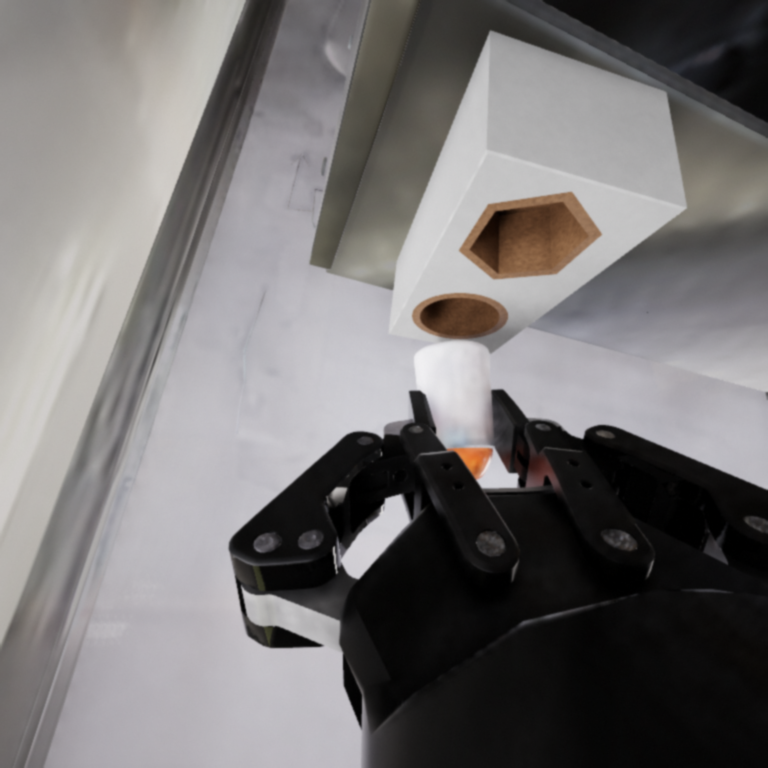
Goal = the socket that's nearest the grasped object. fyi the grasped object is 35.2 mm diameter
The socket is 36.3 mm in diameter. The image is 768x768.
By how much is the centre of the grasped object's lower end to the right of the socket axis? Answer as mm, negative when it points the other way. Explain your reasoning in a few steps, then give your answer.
Leading end at (450, 352), socket at (458, 318)
Gap along the axis ≈ 13.8 mm
Pushed straight in, it lands at (452, 326)
Its miss has a component of 6.2 px left
Scale that way ≈ 2.13 px/mm
Offset = 6.2 / 2.13 = 2.9 mm
Final answer: -2.9
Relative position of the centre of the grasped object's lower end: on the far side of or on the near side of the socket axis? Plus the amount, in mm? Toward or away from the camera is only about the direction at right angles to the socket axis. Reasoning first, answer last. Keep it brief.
Leading end at (450, 352), socket at (458, 318)
Gap along the axis ≈ 13.8 mm
Pushed straight in, it lands at (452, 326)
Its miss has a component of 7.6 px to the far side
Scale that way ≈ 1.0 px/mm
Offset = 7.6 / 1.0 = 7.6 mm
Final answer: far side, 7.6 mm
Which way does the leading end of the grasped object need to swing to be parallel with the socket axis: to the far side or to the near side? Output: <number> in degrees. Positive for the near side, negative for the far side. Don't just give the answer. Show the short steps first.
If it were straight, the grasped object would be seen about 66° from end-on
It's seen about 71° from end-on
Its back end leans 71 - 66 = 5° to the far side, so its leading end points to the near side
Final answer: -5
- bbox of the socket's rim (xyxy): [419, 297, 499, 335]
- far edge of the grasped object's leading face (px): (449, 363)
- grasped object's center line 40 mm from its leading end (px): (457, 436)
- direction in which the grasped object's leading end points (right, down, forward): [-0.03, -0.97, 0.25]
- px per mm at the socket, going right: 2.2
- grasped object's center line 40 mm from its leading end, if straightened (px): (445, 435)
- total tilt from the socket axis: 9 degrees
